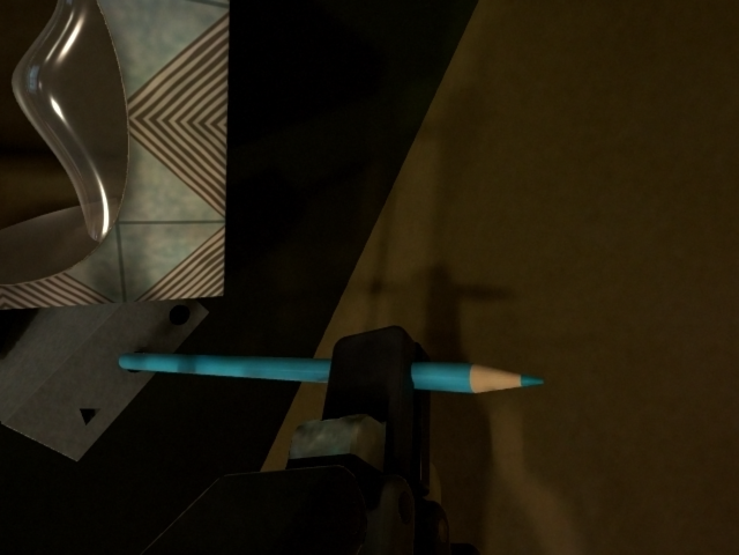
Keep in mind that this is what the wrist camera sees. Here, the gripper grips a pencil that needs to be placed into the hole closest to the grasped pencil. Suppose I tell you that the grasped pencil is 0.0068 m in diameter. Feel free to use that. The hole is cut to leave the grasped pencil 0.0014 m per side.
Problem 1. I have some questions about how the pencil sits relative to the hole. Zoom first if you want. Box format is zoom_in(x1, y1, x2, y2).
zoom_in(50, 330, 170, 450)
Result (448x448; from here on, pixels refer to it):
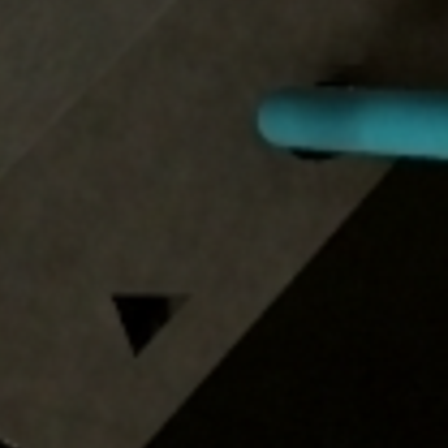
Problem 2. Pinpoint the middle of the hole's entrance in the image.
x=324, y=121
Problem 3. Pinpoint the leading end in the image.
x=283, y=116
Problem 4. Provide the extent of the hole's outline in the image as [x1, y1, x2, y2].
[280, 81, 367, 161]
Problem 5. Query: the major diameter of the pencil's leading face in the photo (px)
63 px
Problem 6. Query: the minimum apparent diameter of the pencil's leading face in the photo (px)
56 px
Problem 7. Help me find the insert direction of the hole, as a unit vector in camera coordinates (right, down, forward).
[-0.70, -0.15, 0.70]
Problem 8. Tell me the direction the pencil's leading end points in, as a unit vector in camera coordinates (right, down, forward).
[-0.82, 0.08, 0.57]
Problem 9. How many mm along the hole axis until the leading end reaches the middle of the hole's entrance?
2.0 mm
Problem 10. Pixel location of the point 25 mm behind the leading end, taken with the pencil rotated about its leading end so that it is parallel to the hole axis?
x=363, y=182
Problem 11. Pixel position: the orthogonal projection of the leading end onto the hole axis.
x=330, y=126
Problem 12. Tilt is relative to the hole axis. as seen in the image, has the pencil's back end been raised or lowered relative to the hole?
it's been raised.
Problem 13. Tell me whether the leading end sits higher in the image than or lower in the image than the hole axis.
higher
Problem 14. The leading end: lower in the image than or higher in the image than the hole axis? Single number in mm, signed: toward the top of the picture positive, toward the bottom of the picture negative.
2.6
